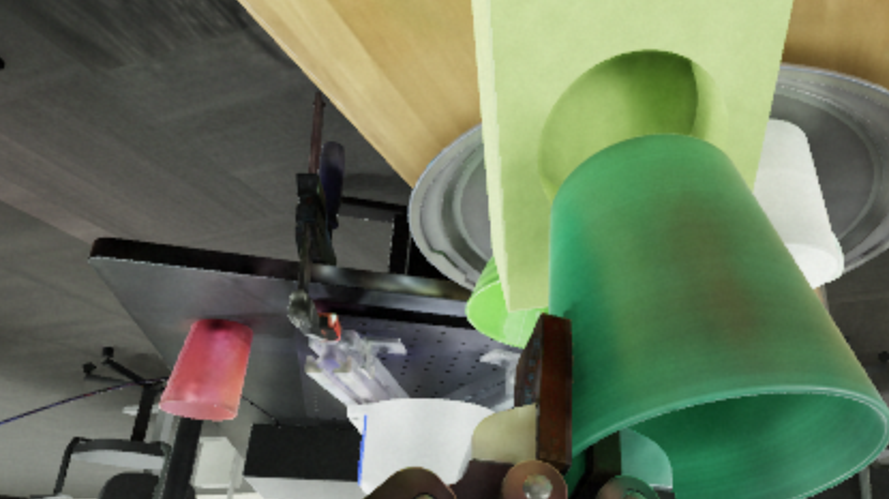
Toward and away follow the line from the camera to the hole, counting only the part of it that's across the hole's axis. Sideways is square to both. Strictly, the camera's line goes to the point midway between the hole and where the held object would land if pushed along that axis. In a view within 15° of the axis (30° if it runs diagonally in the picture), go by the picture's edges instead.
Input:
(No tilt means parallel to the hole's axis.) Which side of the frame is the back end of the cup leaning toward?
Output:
Left

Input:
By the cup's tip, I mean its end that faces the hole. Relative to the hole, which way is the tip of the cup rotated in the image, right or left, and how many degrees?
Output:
Right, 12 degrees

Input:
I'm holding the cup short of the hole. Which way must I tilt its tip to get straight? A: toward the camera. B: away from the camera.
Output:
B

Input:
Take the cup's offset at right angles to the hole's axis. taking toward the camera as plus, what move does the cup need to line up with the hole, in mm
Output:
+3.2 mm

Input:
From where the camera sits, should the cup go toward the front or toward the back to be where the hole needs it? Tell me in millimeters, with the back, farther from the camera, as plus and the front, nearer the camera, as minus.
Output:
-3.2 mm

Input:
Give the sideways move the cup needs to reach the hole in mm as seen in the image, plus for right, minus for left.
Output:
+6.8 mm
